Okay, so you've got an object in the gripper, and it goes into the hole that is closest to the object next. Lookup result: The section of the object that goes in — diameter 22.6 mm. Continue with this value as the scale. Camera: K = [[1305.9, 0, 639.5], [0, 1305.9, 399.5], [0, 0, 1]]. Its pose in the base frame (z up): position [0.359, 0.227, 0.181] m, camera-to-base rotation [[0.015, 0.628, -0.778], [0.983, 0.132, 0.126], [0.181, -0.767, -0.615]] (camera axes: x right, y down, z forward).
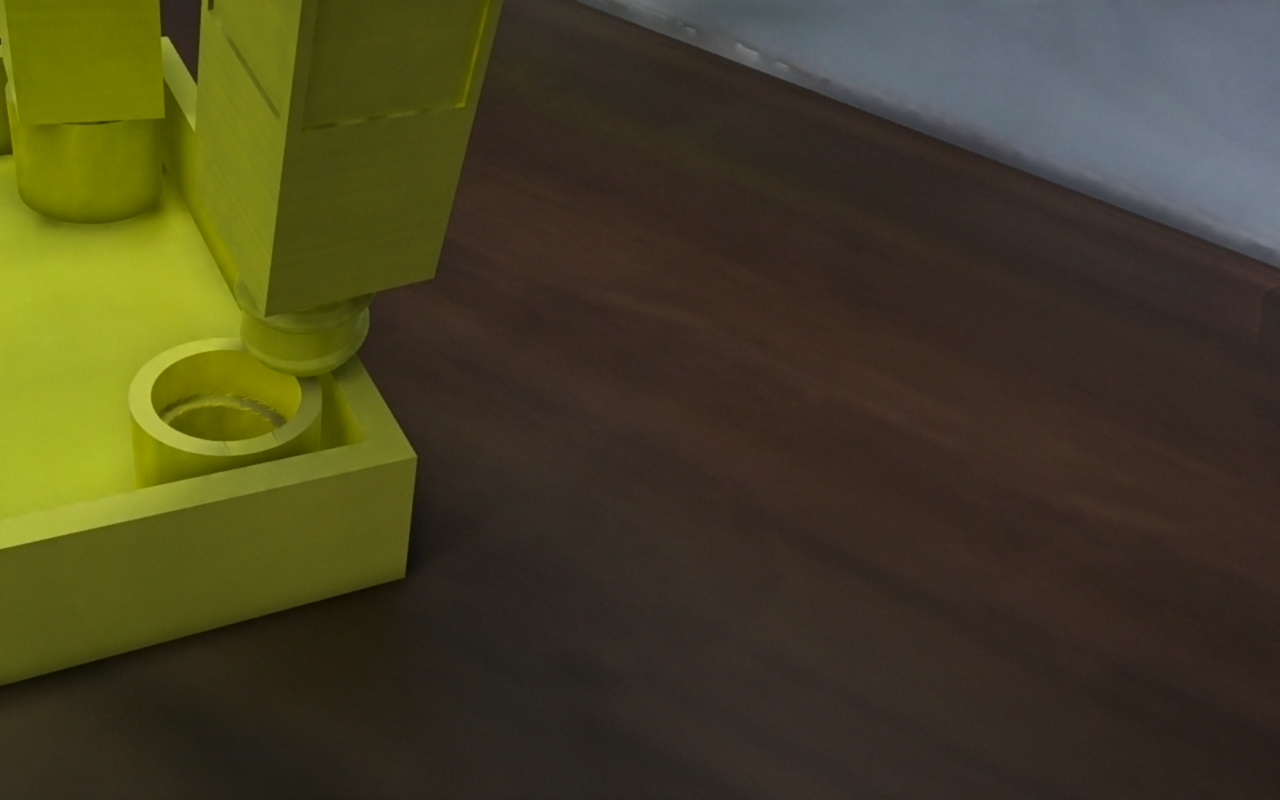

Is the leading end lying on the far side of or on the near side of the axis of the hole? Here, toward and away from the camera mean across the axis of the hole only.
Far side
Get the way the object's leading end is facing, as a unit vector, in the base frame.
[-0.17, -0.11, -0.98]
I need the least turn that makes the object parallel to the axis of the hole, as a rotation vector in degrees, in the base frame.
[6, -10, 0]
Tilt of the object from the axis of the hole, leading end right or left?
Left
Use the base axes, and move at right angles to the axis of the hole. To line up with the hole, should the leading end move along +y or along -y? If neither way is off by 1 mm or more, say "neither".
-y
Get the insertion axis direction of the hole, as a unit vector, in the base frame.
[0.00, 0.00, -1.00]
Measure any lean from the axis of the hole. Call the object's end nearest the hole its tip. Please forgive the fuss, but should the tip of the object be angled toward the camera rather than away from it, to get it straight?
Yes
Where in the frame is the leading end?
(298, 336)
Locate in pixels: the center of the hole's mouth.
(227, 393)
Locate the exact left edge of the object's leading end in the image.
(238, 332)
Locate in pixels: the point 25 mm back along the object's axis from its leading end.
(312, 236)
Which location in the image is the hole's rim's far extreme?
(228, 349)
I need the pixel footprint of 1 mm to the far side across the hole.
3.7
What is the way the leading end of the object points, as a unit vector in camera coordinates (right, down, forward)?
[-0.29, 0.63, 0.72]
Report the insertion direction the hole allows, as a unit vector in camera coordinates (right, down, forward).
[-0.18, 0.77, 0.62]
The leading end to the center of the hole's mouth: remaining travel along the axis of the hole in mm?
4.0 mm
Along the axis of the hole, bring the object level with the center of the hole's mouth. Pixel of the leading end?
(297, 353)
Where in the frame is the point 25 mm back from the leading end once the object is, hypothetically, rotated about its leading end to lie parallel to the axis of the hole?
(301, 217)
